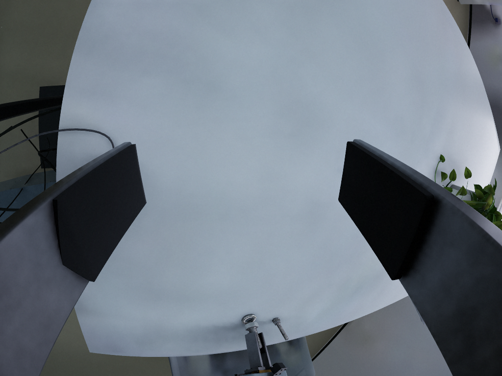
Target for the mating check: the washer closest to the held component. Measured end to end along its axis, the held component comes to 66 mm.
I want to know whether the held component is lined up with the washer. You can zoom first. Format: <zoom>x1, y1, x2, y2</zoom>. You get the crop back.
<zoom>200, 276, 300, 376</zoom>
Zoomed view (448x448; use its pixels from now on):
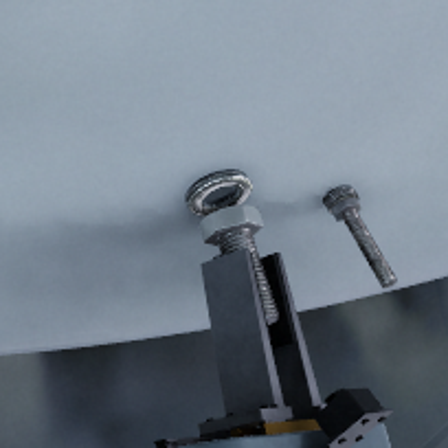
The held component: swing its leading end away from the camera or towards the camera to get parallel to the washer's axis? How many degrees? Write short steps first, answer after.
If it were straight, the held component would be seen about 61° from end-on
It's seen about 70° from end-on
Its back end leans 70 - 61 = 9° away from the camera, so its leading end points towards the camera
Answer: Away, 9°
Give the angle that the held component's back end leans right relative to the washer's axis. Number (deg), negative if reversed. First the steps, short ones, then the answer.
Leading end at (227, 215)
10 mm back along its center line: (232, 231)
If it were straight, that would be at (234, 230)
The difference has a component of 2.3 px left
At about 1.86 px/mm, that's 2.3 / 1.86 = 1.2 mm
Its back end leans asin(1.2 / 10) = 7° that way, so its leading end points right
Answer: -7
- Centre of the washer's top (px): (221, 197)
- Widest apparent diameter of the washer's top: 68 px
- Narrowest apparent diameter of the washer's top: 33 px
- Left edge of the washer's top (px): (189, 210)
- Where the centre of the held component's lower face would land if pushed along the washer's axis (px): (225, 210)
